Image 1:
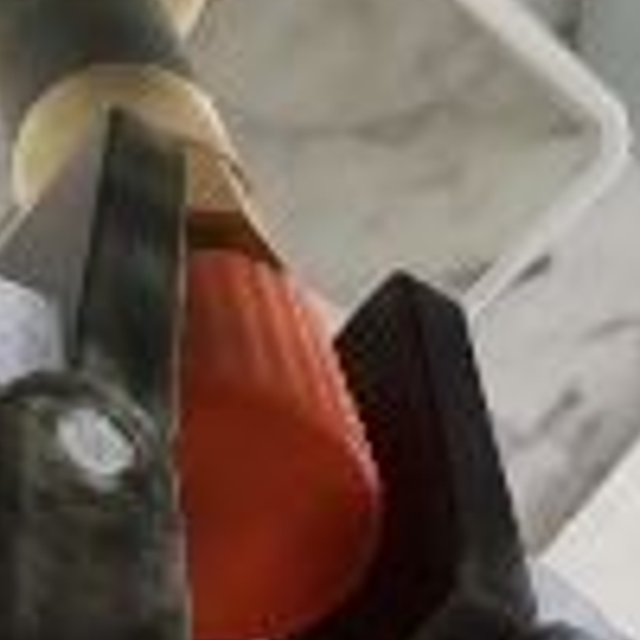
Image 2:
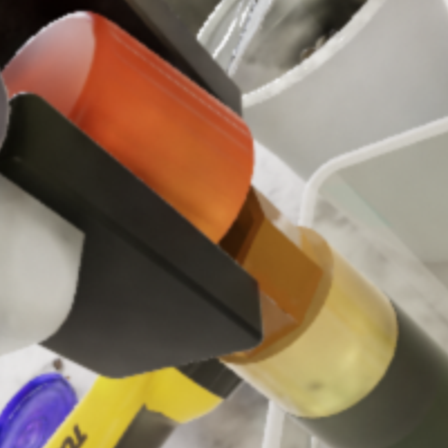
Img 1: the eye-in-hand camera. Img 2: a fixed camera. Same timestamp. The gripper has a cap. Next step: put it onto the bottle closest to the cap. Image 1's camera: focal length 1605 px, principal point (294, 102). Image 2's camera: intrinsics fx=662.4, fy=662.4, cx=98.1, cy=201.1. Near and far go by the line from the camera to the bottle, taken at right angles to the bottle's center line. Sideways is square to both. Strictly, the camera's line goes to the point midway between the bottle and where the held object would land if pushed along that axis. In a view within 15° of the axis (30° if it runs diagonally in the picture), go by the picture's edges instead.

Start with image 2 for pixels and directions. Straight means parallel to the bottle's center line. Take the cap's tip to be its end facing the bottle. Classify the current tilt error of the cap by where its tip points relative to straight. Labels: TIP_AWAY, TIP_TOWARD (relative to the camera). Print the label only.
TIP_AWAY
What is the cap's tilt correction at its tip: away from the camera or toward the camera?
The tip needs 8° toward the camera.
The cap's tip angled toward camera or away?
away
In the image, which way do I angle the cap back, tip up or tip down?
Tip down
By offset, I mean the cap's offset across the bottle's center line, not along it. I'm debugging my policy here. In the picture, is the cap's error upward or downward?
Upward
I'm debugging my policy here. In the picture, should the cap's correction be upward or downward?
Downward
